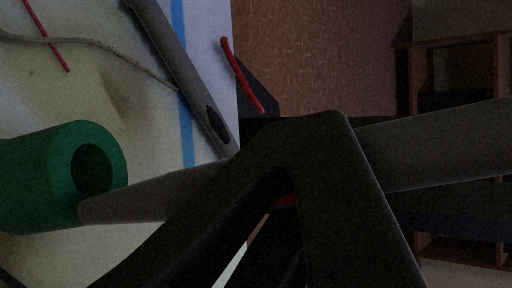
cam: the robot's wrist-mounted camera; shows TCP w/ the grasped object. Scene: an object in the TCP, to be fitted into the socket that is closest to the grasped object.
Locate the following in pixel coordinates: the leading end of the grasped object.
[86, 212]

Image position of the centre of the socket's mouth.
[92, 170]

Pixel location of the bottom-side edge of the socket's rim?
[98, 198]

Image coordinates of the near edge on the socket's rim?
[70, 174]

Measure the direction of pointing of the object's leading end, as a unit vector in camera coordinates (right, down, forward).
[-0.87, 0.19, 0.45]

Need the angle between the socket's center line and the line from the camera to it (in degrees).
47

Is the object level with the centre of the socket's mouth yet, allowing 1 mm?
No

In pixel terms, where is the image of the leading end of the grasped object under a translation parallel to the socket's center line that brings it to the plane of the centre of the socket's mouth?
[66, 216]

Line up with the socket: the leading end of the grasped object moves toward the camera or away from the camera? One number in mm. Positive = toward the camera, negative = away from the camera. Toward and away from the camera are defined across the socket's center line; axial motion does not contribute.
-10

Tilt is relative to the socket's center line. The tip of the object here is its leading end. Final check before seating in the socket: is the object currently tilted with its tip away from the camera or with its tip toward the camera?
It is tilted with its tip 3° away from the camera.

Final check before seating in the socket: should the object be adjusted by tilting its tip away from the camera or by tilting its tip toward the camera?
It should be adjusted by tilting its tip 3° toward the camera.

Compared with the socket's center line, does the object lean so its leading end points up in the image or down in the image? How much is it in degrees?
0°
